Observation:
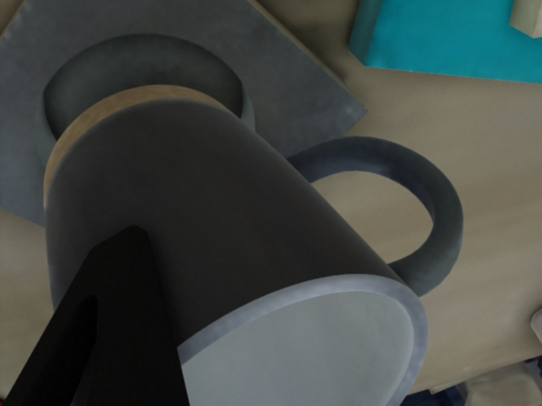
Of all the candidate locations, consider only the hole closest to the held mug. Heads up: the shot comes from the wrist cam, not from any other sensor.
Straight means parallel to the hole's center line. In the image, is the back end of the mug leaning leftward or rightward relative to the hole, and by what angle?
Rightward, 11°
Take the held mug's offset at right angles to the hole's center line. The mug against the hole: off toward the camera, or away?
away
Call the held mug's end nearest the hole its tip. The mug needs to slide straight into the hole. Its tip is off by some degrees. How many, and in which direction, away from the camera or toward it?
2 degrees, away from the camera.
